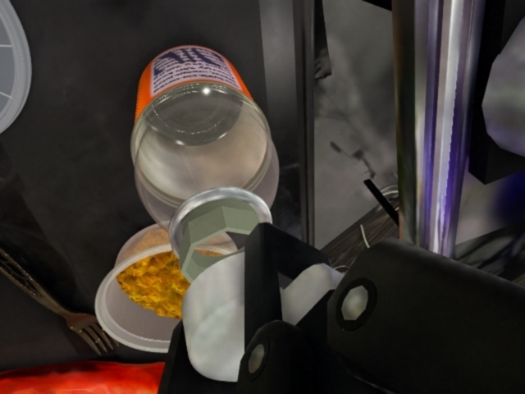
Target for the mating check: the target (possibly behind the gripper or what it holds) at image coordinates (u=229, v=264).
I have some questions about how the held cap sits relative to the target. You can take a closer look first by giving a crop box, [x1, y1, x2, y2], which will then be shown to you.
[100, 130, 340, 370]
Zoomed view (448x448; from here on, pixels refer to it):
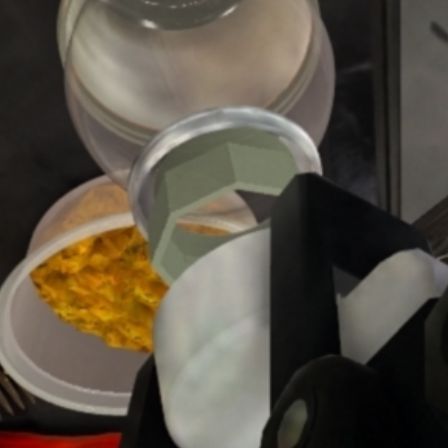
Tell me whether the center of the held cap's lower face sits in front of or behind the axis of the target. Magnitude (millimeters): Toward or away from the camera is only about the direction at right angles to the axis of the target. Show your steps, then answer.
Leading end at (274, 313), target at (241, 250)
Gap along the axis ≈ 15.5 mm
Pushed straight on, it lands at (255, 237)
Its miss has a component of 9.4 px toward the viewer
Scale that way ≈ 4.33 px/mm
Offset = 9.4 / 4.33 = 2.2 mm
Answer: In front, 2.2 mm
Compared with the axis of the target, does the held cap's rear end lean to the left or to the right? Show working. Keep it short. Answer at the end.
Leading end at (274, 313)
10 mm back along its center line: (294, 370)
If it were straight, that would be at (288, 372)
The difference has a component of 5.8 px to the right
At about 7.62 px/mm, that's 5.8 / 7.62 = 0.8 mm
Its rear end leans asin(0.8 / 10) = 5° that way, so its leading end points to the left
Answer: Right
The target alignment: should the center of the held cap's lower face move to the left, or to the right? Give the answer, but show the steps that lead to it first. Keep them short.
Leading end at (274, 313), target at (241, 250)
Gap along the axis ≈ 15.5 mm
Pushed straight on, it lands at (255, 237)
Its miss has a component of 16.6 px to the right
Scale that way ≈ 6.24 px/mm
Offset = 16.6 / 6.24 = 2.7 mm
Answer: Left
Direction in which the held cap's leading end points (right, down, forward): [-0.30, -0.56, 0.77]
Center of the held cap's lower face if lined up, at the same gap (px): (258, 326)
